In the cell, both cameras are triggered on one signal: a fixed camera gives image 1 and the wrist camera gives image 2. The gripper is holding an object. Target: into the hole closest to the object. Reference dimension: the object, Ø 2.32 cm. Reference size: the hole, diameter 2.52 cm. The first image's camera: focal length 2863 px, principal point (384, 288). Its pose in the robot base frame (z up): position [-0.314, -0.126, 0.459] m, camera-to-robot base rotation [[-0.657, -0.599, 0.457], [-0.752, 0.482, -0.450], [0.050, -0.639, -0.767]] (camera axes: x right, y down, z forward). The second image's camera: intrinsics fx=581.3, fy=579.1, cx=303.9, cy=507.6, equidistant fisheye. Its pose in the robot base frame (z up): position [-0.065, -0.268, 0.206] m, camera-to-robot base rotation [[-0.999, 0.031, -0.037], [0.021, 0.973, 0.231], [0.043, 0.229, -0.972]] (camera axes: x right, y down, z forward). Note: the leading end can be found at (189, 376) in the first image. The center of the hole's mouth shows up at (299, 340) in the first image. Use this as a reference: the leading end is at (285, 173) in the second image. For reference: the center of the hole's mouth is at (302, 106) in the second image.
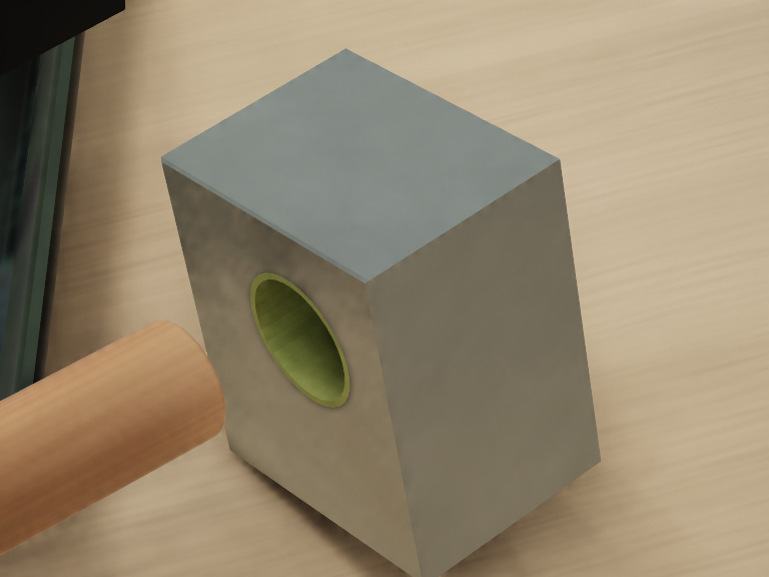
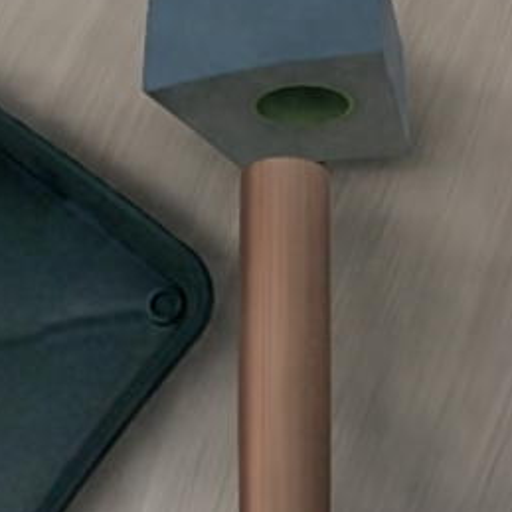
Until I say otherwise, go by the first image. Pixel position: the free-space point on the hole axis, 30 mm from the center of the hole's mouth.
(169, 423)

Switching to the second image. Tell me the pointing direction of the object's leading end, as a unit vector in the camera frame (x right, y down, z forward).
[0.00, -0.99, -0.15]

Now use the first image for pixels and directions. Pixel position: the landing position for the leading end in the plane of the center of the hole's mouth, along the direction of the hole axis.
(281, 317)

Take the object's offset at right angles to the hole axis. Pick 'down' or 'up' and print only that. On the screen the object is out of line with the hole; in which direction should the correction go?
down

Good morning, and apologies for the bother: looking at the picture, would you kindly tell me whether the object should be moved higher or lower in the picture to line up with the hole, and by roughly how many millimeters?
Lower, by 5.2 mm

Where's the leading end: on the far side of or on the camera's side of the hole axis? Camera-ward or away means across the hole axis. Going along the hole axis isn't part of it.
Far side

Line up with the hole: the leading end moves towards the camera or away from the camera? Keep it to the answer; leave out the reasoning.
Towards

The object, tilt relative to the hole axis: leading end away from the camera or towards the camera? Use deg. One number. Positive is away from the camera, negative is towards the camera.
3.5

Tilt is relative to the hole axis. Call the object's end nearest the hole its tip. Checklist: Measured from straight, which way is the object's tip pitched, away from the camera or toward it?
The tip is pitched 3.5° away from the camera.

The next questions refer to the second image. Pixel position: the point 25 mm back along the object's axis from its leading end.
(284, 260)

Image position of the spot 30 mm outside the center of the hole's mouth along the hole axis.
(304, 204)

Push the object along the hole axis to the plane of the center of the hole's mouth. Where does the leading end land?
(283, 103)

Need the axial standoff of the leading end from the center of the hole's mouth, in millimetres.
21.6

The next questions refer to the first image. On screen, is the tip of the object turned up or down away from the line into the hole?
down

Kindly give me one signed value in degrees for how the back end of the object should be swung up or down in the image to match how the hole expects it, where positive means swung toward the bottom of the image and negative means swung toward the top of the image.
+3.7°

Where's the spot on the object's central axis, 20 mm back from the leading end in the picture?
(98, 425)
